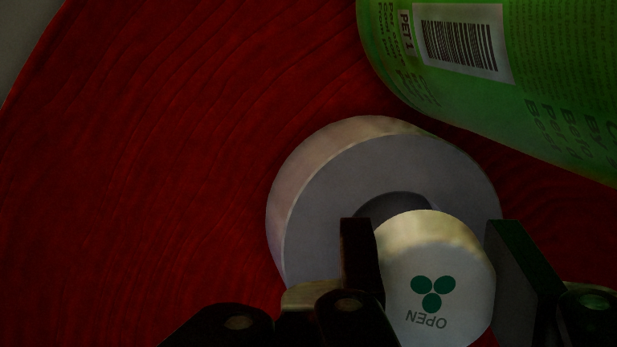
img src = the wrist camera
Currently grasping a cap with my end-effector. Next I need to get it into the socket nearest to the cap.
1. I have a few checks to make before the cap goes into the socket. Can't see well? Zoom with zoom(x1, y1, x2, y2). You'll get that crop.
zoom(290, 67, 570, 347)
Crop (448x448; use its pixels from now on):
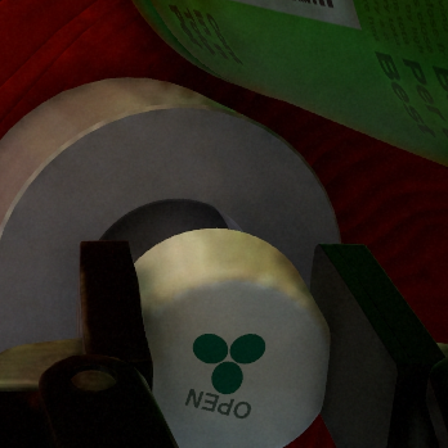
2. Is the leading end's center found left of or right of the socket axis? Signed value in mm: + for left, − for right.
1
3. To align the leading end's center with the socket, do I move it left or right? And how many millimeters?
1 mm right
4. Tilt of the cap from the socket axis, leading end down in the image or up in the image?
up
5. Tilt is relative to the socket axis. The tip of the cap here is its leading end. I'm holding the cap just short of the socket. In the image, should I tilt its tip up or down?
Down
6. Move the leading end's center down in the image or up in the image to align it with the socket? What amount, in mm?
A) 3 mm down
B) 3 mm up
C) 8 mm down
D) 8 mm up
A
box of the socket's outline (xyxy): [81, 198, 257, 374]
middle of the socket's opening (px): (170, 287)
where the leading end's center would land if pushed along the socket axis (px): (162, 273)
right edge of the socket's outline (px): (257, 282)
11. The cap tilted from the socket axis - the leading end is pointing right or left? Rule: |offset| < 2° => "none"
right
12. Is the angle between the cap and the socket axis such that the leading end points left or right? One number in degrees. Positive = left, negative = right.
-10.8
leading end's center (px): (208, 319)
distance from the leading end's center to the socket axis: 3 mm
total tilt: 11.6°
